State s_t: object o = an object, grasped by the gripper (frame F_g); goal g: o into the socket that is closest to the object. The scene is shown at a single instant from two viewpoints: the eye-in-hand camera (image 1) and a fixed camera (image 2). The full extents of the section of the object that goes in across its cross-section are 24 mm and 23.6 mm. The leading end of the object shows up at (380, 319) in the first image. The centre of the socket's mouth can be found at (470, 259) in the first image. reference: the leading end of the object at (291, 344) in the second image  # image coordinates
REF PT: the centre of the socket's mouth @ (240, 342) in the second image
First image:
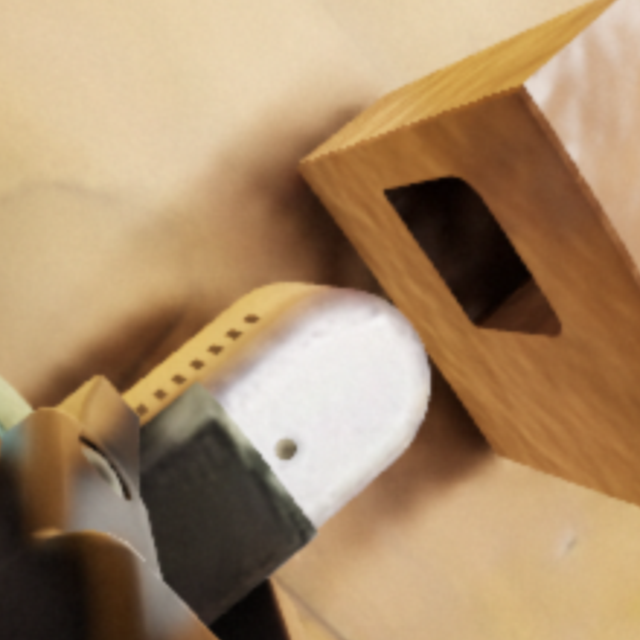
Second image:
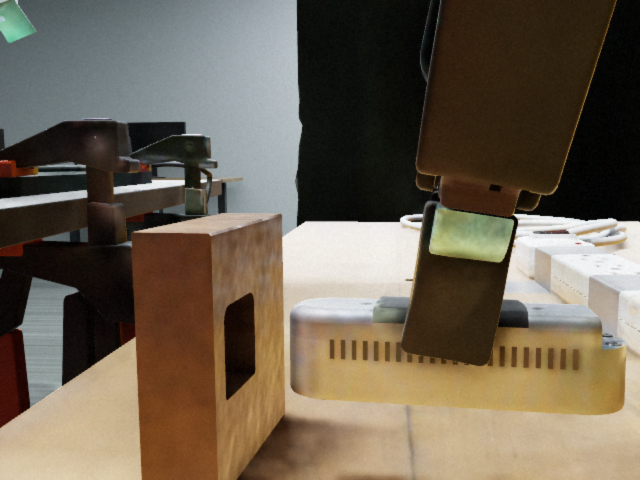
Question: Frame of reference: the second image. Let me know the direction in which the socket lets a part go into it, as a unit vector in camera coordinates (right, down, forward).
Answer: [-0.98, -0.02, 0.22]
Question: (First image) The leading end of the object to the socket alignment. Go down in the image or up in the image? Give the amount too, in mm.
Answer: down, 2 mm
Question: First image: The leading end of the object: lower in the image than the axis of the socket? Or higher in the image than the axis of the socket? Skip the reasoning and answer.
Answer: higher
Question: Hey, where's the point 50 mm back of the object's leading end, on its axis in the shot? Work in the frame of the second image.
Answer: (474, 352)
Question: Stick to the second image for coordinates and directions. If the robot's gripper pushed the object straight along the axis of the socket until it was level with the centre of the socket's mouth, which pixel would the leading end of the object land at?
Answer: (237, 342)
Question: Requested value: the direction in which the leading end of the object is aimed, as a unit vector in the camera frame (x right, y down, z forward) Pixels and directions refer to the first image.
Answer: [0.77, -0.63, 0.10]
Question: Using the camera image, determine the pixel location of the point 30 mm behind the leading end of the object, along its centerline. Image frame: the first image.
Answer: (203, 472)
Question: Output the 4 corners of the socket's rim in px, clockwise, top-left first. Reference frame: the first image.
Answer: (380, 190), (464, 172), (571, 339), (474, 327)
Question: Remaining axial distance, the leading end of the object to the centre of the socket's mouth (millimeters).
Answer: 16 mm
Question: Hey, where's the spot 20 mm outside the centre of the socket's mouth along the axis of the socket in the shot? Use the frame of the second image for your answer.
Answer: (307, 346)
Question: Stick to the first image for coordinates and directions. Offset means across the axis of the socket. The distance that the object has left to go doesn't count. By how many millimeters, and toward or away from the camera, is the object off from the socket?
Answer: 2 mm toward the camera.
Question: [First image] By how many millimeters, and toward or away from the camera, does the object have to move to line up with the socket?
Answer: 2 mm away from the camera.
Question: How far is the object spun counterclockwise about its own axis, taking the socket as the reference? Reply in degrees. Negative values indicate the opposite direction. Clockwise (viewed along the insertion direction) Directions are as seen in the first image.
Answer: -1.9
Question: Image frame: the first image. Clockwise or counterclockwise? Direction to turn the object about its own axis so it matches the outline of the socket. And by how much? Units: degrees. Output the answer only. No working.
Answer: counterclockwise, 1.9 degrees
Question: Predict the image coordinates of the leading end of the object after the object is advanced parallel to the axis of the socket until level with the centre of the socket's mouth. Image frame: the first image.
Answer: (464, 244)
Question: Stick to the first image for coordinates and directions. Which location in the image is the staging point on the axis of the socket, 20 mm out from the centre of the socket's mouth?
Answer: (364, 353)
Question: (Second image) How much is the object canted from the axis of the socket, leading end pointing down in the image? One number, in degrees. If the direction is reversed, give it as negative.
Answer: 0.6
